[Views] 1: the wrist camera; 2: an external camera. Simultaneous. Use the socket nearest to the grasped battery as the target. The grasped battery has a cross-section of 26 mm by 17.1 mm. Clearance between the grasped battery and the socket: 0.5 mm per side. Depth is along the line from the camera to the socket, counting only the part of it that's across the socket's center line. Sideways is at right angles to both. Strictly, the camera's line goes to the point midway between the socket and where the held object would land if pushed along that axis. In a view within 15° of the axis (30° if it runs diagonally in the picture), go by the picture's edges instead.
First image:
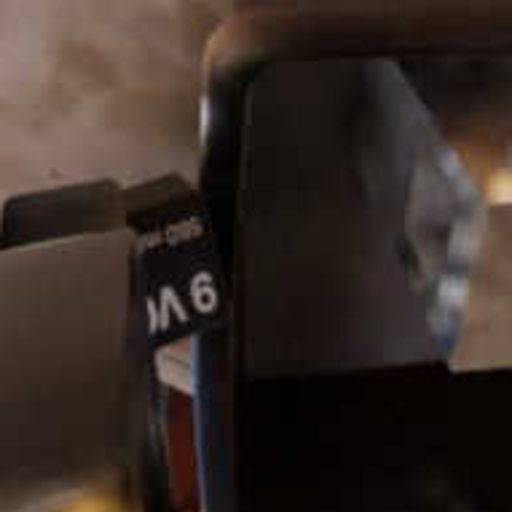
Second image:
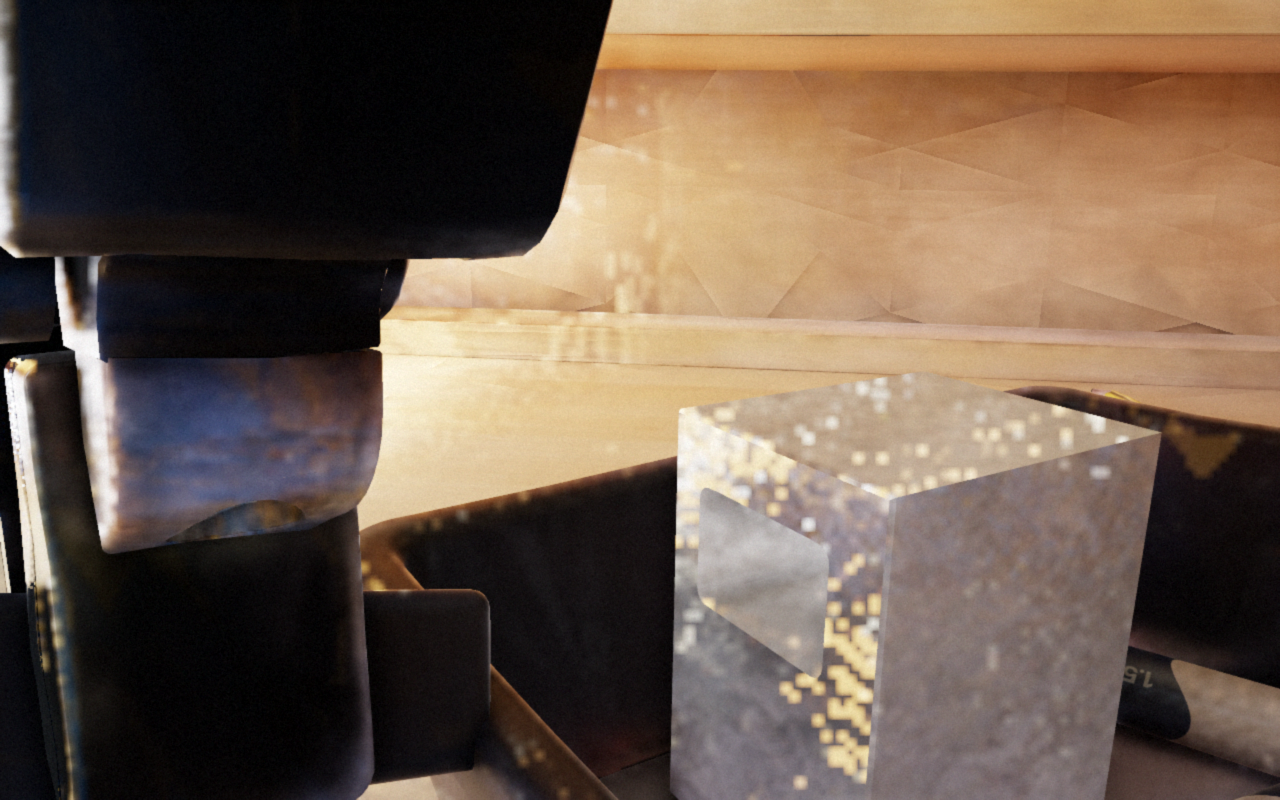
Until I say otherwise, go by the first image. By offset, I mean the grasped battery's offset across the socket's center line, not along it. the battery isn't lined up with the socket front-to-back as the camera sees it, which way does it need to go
forward, toward the camera
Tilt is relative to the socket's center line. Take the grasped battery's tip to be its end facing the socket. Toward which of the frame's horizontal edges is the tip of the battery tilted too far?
Toward the top edge
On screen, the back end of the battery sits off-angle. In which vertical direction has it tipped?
Down
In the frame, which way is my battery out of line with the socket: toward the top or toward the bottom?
bottom
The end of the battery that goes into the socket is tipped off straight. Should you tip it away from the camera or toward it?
toward
